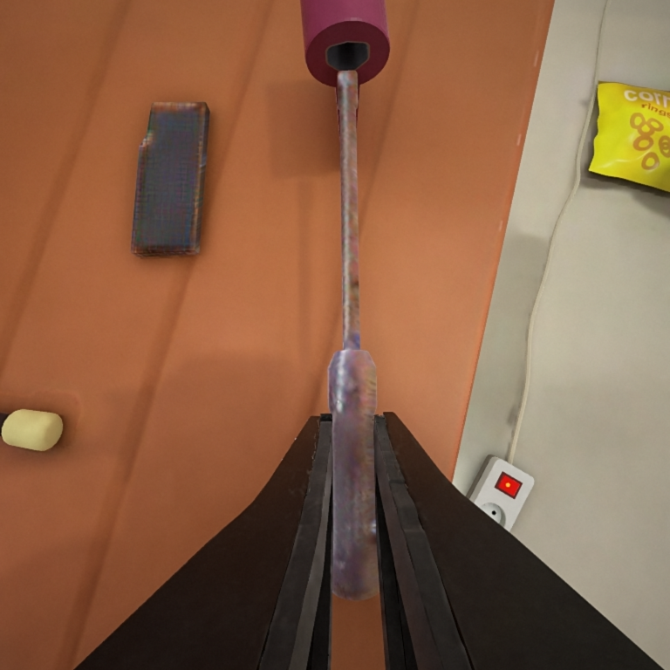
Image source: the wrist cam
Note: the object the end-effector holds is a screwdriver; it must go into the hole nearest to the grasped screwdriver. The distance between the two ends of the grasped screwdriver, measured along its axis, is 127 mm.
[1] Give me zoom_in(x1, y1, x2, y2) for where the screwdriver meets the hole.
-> zoom_in(260, 0, 440, 180)
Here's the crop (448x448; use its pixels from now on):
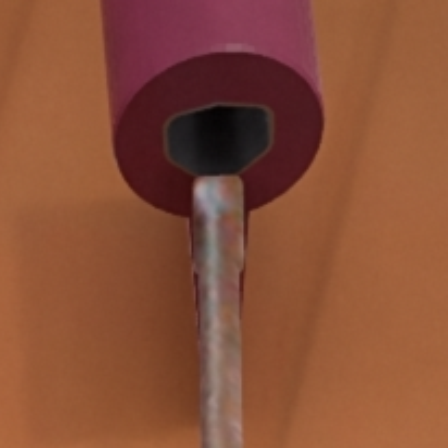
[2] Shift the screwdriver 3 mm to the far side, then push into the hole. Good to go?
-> Not yet. That move goes the wrong way. Swing the screwdriver's rear end 4.3 degrees right, pivoting on its leading end. Move the screwdriver 3 mm to the near side. Then slide it straight in.
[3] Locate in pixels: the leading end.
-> [217, 181]
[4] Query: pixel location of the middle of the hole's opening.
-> [218, 143]
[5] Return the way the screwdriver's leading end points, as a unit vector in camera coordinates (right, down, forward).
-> [-0.01, -0.99, 0.13]
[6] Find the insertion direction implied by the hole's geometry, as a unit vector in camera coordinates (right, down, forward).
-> [-0.09, -0.99, 0.13]
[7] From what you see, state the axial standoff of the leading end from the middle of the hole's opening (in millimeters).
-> 1
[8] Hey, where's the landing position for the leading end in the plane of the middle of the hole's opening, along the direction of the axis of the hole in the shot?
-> [216, 169]
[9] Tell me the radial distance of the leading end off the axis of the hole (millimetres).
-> 3
